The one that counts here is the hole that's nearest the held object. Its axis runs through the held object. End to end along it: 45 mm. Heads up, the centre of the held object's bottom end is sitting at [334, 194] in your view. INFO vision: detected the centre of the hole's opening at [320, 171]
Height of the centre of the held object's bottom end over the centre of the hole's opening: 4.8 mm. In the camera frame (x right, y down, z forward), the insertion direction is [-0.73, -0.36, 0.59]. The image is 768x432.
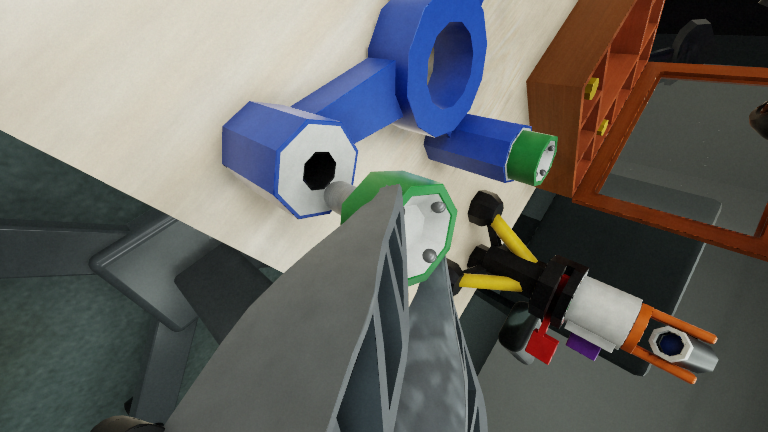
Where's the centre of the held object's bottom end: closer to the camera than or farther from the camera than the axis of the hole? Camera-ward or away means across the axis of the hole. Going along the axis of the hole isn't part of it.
Farther
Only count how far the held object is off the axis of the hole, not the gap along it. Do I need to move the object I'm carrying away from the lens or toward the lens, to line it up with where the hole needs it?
I need to move it toward the lens.
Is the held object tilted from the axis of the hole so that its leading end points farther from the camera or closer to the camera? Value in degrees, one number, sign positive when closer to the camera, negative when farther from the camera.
-9.6
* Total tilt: 9.6°
